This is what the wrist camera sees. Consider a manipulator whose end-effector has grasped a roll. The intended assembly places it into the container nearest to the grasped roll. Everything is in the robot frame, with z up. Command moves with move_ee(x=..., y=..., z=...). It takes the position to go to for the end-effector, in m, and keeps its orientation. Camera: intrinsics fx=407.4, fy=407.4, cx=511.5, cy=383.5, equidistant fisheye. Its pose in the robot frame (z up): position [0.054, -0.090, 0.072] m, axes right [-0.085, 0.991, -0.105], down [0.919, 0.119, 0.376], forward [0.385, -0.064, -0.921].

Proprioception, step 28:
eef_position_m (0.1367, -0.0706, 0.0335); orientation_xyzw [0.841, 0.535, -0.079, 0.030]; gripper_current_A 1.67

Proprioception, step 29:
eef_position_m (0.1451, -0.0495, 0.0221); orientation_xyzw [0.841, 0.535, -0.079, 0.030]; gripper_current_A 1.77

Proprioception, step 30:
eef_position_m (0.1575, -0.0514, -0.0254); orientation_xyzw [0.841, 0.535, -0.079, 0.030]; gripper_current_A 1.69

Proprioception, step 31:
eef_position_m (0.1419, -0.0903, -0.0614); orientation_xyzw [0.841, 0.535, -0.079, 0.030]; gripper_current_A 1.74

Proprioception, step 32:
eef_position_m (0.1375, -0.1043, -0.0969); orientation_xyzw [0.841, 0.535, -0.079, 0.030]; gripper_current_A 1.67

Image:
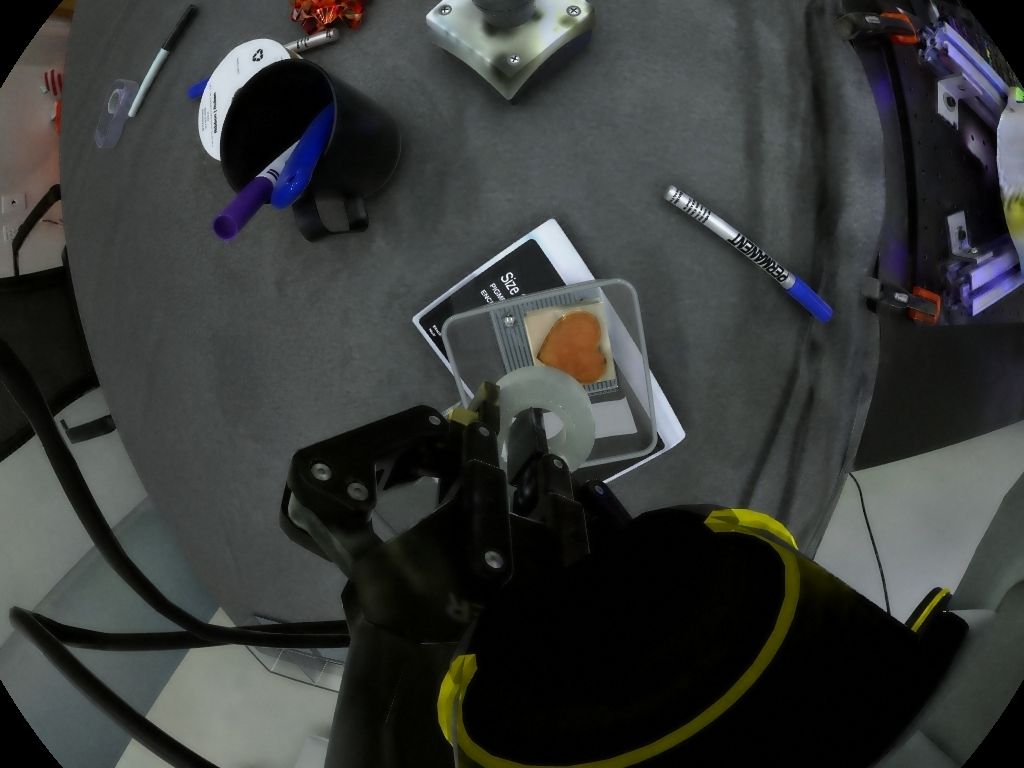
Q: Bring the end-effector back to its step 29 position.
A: move_ee(x=0.1451, y=-0.0495, z=0.0221)
